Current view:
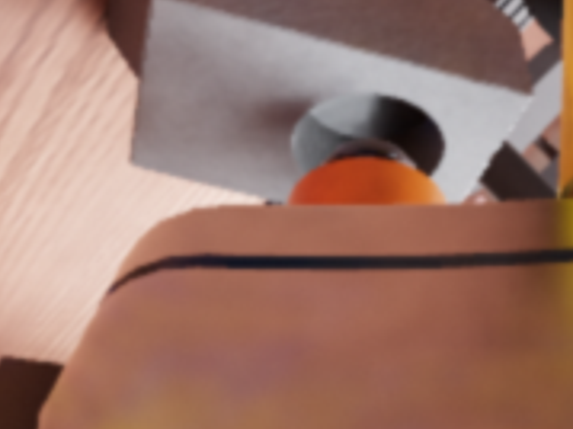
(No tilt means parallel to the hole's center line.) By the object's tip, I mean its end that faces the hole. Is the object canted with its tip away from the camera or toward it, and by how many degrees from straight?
Tip away from the camera, 6°
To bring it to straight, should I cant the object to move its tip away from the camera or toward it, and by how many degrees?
Tip toward the camera, 6°
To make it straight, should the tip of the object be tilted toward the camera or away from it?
The tip should be tilted 6° toward the camera.
